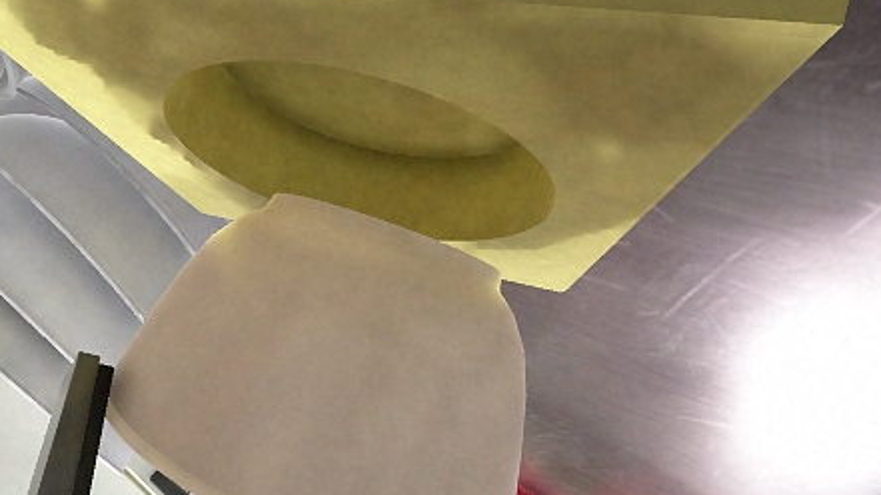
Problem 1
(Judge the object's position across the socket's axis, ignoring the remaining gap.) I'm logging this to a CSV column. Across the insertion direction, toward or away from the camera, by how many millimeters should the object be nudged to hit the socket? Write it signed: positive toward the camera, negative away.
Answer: 3.7
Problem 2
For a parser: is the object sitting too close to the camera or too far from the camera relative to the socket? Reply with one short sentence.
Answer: It is too far from the camera.
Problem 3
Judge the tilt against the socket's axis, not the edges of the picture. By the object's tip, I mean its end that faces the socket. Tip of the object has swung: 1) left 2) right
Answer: 2
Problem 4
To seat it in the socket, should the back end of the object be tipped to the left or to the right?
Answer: right
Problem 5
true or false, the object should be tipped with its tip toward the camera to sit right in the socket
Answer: false
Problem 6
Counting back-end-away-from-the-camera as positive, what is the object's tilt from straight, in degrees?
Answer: 10 degrees
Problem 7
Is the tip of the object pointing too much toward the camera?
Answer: Yes
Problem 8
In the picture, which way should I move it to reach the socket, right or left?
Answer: left
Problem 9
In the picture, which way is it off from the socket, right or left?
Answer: right
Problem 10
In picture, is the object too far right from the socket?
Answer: Yes
